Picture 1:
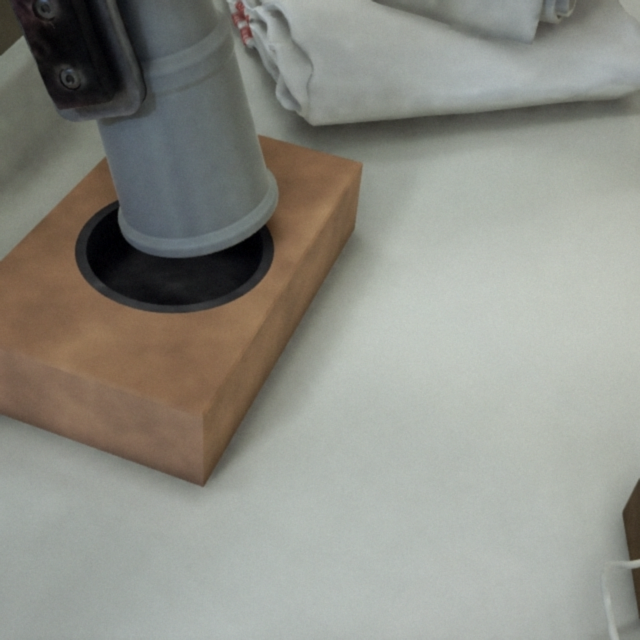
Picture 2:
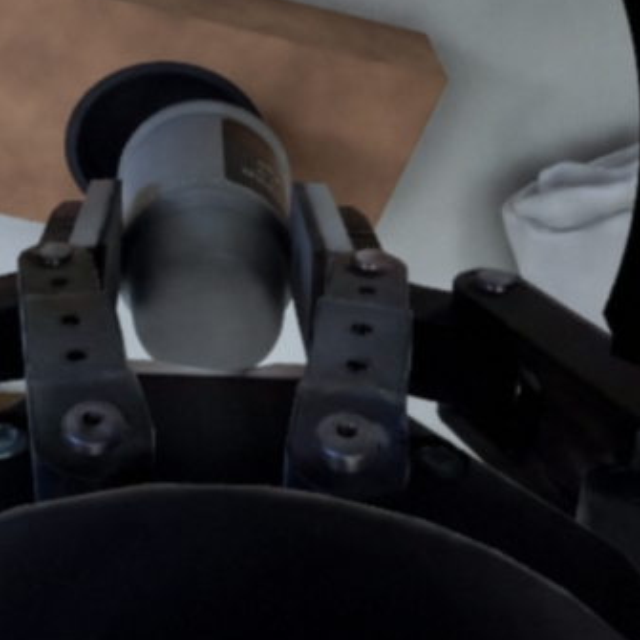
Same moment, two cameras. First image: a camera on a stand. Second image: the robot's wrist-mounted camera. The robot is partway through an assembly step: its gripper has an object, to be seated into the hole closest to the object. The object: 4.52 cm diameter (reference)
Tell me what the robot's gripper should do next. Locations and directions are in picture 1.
Swing the object's tail end 13° right and 3° towards the camera, pivoting on its leading end. Move the object 6.8 mm left and 8.8 mm towards the camera. Then slide it straight in.
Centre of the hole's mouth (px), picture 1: (175, 246)
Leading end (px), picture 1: (199, 209)
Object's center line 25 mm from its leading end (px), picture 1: (178, 131)
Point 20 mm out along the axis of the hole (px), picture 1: (174, 186)
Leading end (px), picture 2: (203, 179)
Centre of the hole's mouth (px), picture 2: (165, 151)
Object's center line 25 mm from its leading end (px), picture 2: (204, 219)
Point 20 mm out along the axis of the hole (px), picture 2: (163, 195)
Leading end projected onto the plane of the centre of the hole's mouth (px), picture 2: (203, 166)
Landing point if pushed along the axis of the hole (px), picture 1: (200, 226)
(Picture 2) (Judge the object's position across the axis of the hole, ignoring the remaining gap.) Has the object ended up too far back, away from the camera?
Yes
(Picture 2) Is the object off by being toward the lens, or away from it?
Away from the lens, 4.6 mm.
